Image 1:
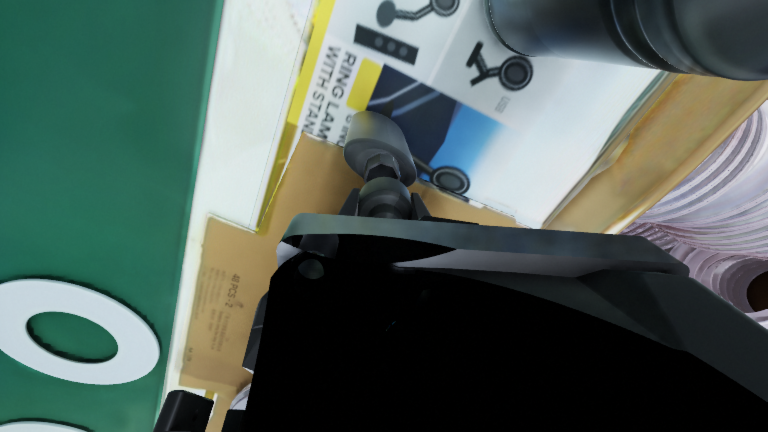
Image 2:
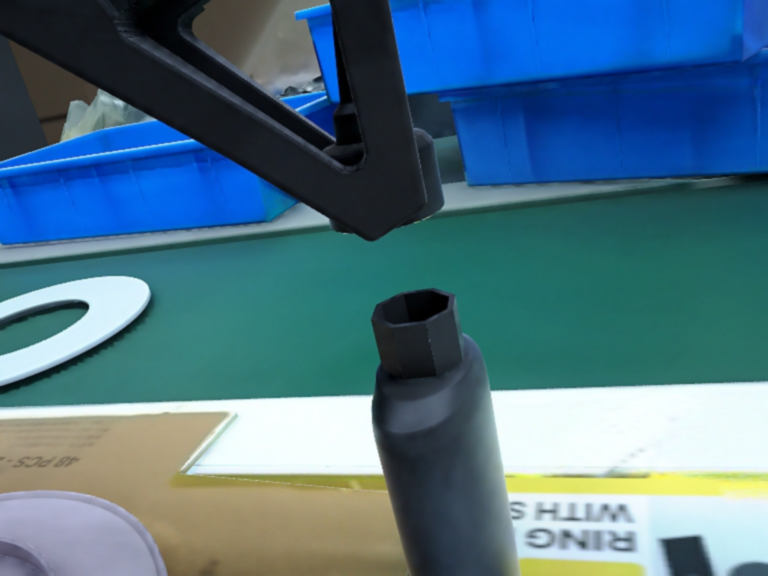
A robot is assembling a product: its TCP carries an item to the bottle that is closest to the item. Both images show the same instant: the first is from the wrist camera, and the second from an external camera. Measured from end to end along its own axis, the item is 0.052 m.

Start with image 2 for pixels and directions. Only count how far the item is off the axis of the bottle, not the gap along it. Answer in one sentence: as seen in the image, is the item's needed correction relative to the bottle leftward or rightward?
Its needed correction is rightward.

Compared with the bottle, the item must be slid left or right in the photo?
Right

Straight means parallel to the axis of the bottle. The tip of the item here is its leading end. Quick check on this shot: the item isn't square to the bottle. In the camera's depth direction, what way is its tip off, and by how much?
Toward the camera, 2°
